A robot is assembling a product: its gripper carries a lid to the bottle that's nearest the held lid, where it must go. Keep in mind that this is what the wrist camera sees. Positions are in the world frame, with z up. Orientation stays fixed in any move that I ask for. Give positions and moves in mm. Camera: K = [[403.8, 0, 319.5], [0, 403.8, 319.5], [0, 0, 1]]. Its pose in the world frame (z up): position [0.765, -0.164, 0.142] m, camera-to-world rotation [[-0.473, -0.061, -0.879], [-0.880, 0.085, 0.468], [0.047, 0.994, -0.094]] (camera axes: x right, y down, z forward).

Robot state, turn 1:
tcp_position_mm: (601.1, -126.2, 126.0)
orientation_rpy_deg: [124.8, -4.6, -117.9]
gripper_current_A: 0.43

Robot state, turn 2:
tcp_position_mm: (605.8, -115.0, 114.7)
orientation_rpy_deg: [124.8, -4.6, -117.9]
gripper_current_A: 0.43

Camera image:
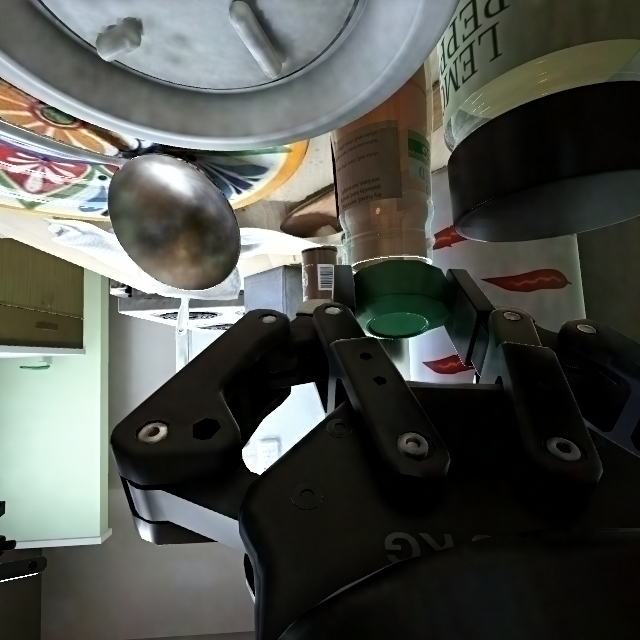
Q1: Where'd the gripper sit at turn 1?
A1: (601.1, -126.2, 126.0)

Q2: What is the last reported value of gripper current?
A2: 0.43 A

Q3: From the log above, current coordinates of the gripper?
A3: (605.8, -115.0, 114.7)

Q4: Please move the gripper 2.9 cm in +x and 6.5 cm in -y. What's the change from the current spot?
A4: (29.0, -65.0, 0.0)
